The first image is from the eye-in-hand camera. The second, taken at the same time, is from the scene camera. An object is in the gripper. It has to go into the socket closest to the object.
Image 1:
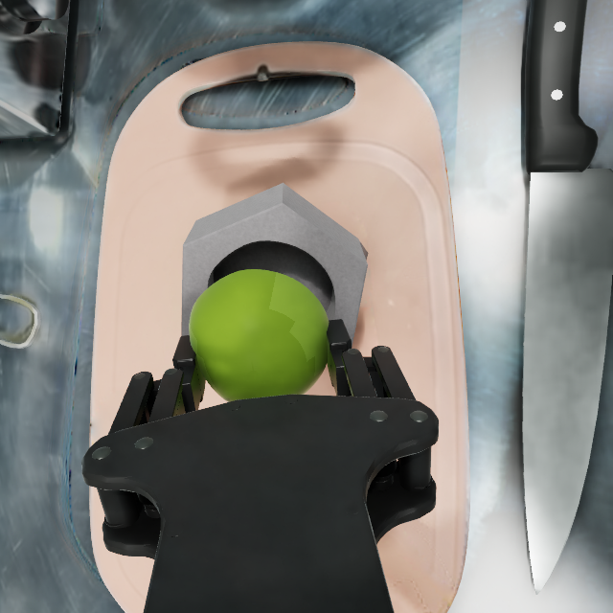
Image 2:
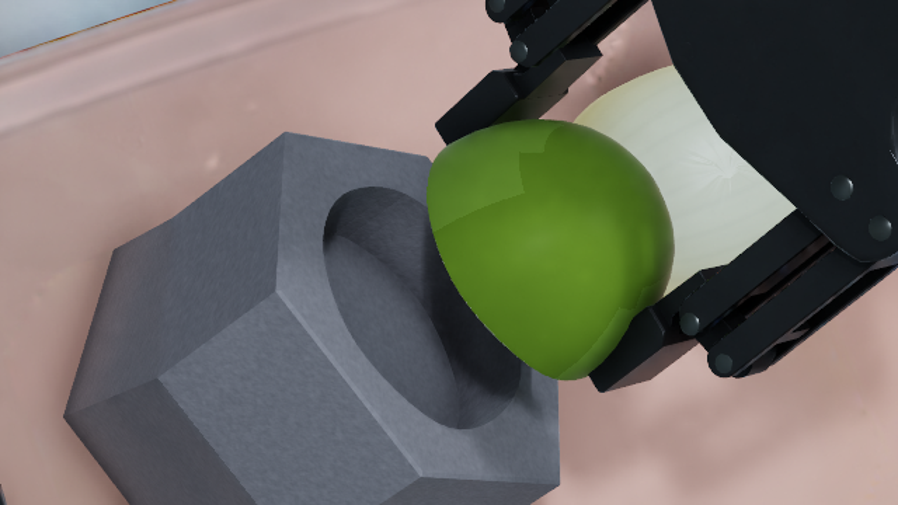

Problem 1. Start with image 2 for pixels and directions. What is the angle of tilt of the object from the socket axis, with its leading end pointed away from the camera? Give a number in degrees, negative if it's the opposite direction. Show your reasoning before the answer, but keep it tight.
If it were straight, the object would be seen about 61° from end-on
It's seen about 60° from end-on
Its rear end leans 61 - 60 = 1° towards the camera, so its leading end points away from the camera
Final answer: 1
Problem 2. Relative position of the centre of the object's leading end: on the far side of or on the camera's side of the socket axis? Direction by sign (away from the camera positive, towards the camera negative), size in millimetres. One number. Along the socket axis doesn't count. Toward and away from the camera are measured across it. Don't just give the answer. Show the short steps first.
Image 2: leading end at (527, 260), socket at (425, 307)
Image 1: leading end at (260, 335), socket at (271, 303)
Let g be the gap along the axis, d the offset away from image 2's camera, and s the offset downward in image 2
s ≈ 3.9 mm
In image 2 it looks 21.2 mm out along the axis: 0.86 g + 0.51 d = 21.2
In image 1 it looks 12.8 mm out along the axis: 0.45 g + 0.83 d + 0.34 s = 12.8
Solving: g = 24.2 mm, d = 0.7 mm
Final answer: 0.7
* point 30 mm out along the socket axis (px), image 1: (269, 339)
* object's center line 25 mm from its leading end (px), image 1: (257, 371)
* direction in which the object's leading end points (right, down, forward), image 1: [-0.03, -0.43, 0.90]
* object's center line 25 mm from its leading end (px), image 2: (621, 193)
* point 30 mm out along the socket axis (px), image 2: (535, 229)
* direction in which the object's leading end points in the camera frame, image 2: [-0.69, 0.50, 0.52]
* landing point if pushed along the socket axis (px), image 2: (438, 322)
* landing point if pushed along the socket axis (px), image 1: (263, 307)
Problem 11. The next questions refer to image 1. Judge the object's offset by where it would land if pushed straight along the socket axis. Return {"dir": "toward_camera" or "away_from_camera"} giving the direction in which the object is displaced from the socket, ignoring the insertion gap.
{"dir": "away_from_camera"}
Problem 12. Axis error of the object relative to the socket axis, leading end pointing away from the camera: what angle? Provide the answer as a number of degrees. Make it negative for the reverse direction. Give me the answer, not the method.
1
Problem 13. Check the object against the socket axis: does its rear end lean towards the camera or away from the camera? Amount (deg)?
towards, 1 degree
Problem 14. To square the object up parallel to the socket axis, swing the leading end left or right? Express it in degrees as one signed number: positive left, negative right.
0
